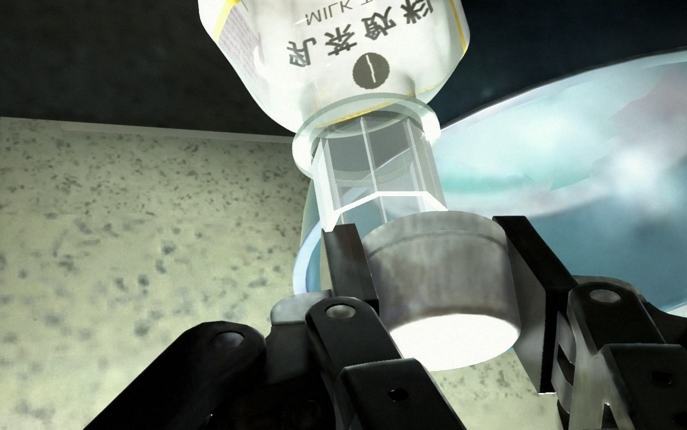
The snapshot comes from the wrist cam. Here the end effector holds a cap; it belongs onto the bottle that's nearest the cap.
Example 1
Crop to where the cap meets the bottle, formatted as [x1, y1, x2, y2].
[220, 120, 530, 430]
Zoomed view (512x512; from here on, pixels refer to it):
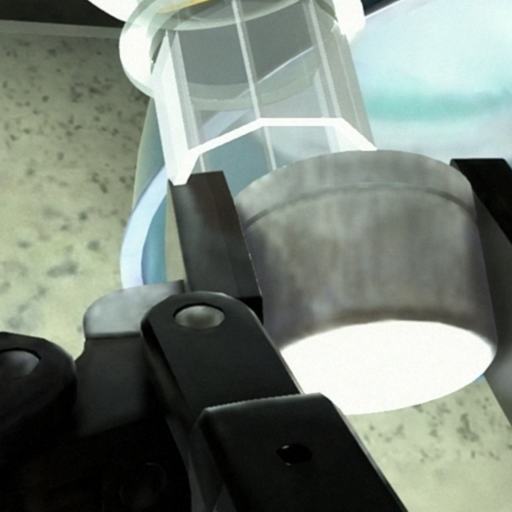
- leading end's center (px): [346, 209]
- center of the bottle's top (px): [273, 172]
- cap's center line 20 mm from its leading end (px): [368, 358]
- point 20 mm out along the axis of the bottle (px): [303, 315]
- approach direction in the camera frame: [-0.16, -0.85, 0.50]
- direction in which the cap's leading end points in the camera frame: [-0.08, -0.87, 0.49]

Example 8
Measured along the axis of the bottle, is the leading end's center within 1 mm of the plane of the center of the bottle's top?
no
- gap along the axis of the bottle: 6 mm
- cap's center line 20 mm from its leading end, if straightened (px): [382, 355]
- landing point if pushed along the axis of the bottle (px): [337, 171]

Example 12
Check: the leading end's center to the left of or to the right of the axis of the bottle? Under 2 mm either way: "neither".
right

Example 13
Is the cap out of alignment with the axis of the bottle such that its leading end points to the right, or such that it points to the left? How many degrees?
right, 4.9°

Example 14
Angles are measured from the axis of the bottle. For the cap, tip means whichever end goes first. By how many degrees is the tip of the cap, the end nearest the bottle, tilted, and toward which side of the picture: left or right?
4.9° to the right

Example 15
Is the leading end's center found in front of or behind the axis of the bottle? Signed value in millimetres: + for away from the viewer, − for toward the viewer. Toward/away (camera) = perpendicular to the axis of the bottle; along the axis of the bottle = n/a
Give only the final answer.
4

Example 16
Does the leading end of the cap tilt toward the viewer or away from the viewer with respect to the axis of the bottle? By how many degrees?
toward, 0.1°

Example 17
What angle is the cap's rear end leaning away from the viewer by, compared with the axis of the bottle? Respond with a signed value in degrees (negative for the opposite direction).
0.1
